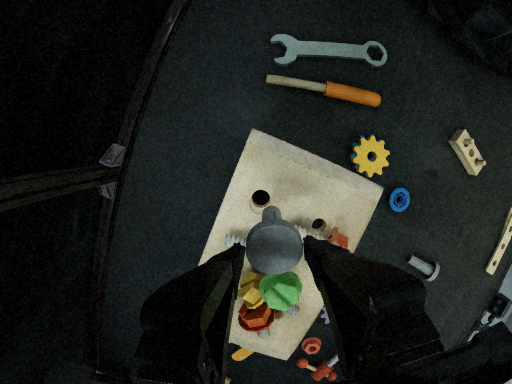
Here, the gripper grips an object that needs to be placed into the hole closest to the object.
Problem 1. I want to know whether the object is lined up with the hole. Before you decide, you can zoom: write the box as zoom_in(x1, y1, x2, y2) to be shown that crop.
zoom_in(230, 160, 330, 260)
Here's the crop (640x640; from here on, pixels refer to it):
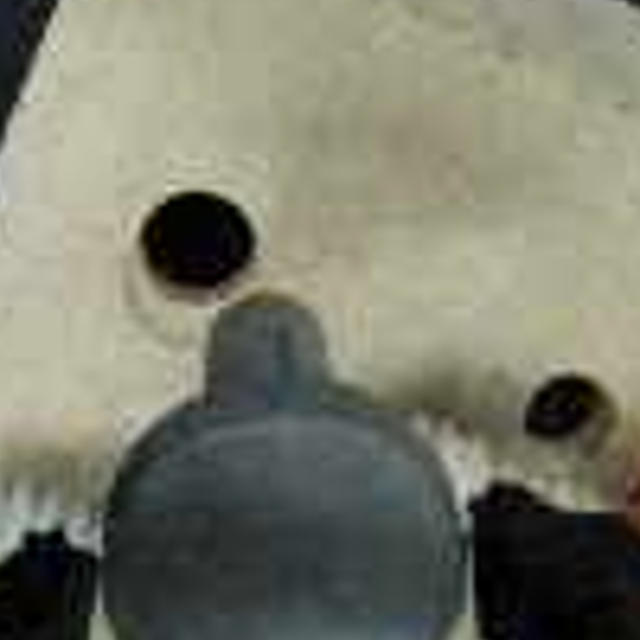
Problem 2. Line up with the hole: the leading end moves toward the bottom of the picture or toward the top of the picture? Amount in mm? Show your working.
Leading end at [265, 345], hole at [196, 249]
Gap along the axis ≈ 23.0 mm
Pushed straight in, it lands at [261, 304]
Its miss has a component of 54.5 px toward the bottom of the picture
Scale that way ≈ 7.59 px/mm
Offset = 54.5 / 7.59 = 7.2 mm
So: up, 7.2 mm
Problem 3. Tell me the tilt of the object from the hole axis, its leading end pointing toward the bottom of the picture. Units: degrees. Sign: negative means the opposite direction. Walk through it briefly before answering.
Leading end at [265, 345]
50 mm back along its center line: [283, 562]
If it were straight, that would be at [278, 479]
The difference has a component of 85.3 px toward the bottom of the picture
At about 10.64 px/mm, that's 85.3 / 10.64 = 8.0 mm
Its rear end leans asin(8.0 / 50) = 9° that way, so its leading end points toward the top of the picture
So: -9
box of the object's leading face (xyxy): [205, 289, 326, 400]
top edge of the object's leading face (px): [266, 289]
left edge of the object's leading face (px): [205, 345]
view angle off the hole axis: 10°
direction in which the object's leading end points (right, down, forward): [0.02, -0.31, 0.95]
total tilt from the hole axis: 9°
